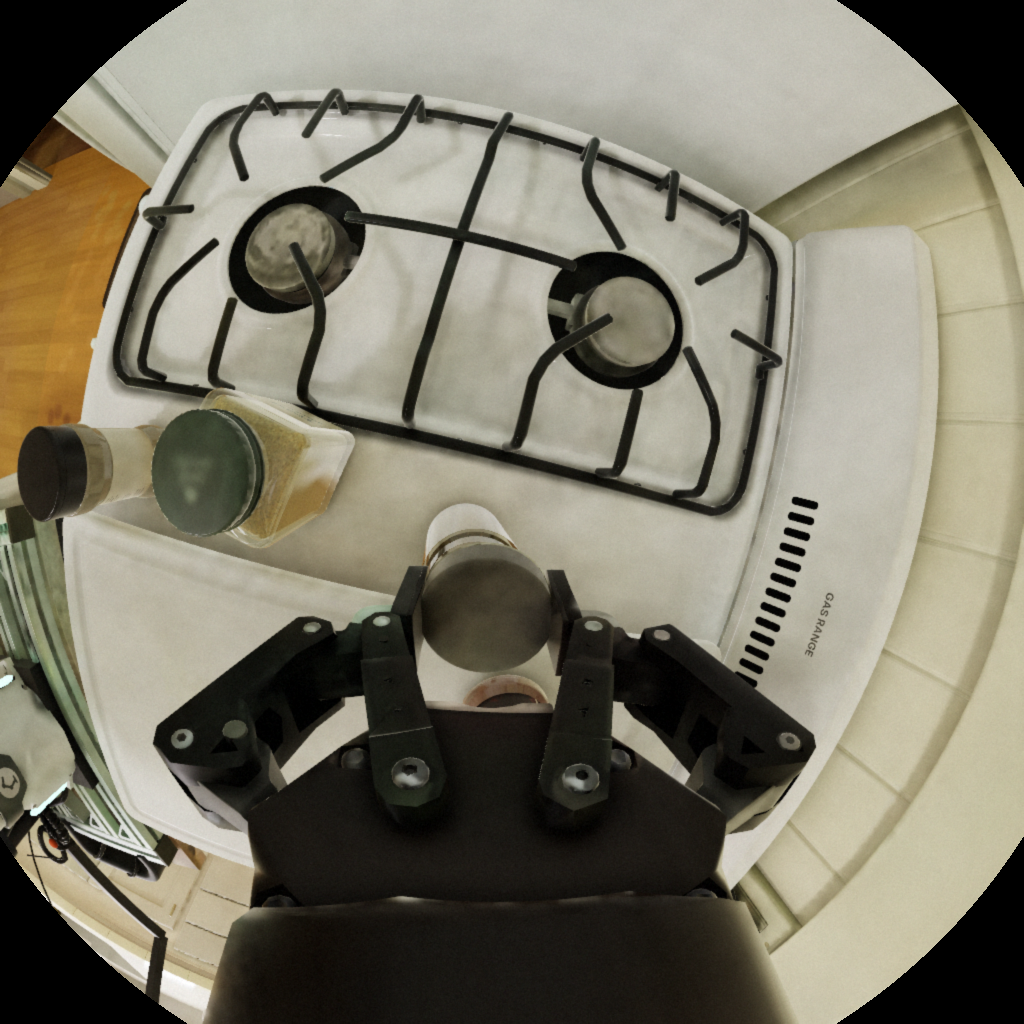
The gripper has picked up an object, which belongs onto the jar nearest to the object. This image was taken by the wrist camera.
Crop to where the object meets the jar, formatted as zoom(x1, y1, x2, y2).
zoom(370, 510, 610, 750)
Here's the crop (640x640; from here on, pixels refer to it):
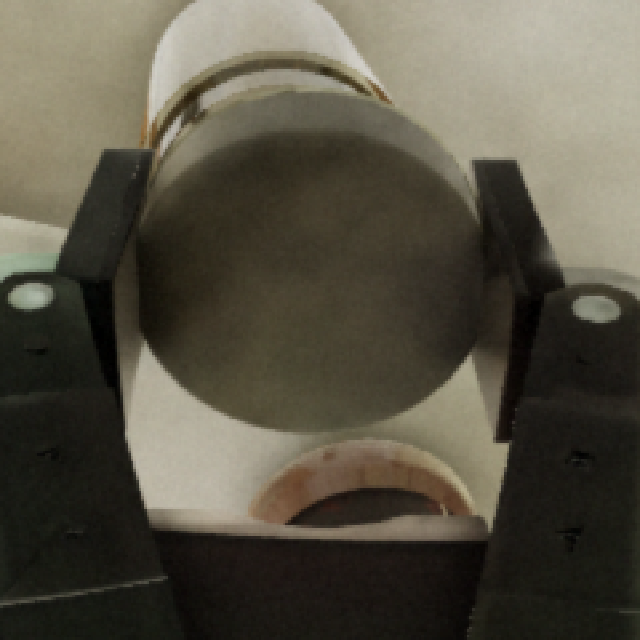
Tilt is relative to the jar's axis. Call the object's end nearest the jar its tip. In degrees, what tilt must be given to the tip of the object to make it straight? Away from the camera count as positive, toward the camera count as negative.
+6°
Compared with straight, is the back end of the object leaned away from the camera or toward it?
Away from the camera
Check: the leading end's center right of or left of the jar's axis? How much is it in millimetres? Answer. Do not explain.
Right, 2.4 mm
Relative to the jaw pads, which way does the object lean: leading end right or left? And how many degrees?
0°
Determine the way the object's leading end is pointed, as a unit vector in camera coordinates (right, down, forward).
[-0.05, -0.30, 0.95]
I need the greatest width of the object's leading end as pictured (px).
339 px
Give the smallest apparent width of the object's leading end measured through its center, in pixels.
294 px
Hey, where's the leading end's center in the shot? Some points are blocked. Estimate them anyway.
[310, 243]
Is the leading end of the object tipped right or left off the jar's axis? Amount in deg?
Right, 8°
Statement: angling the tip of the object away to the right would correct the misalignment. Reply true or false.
false
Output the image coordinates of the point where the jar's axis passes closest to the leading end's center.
[291, 242]
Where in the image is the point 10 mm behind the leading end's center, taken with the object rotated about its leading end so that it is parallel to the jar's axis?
[319, 272]
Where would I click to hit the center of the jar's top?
[286, 220]
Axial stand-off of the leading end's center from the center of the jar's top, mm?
8.4 mm
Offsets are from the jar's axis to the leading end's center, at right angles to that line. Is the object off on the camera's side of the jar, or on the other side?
the other side
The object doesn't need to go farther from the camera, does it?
No, it doesn't.
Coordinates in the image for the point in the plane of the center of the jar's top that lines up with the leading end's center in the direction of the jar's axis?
[304, 221]
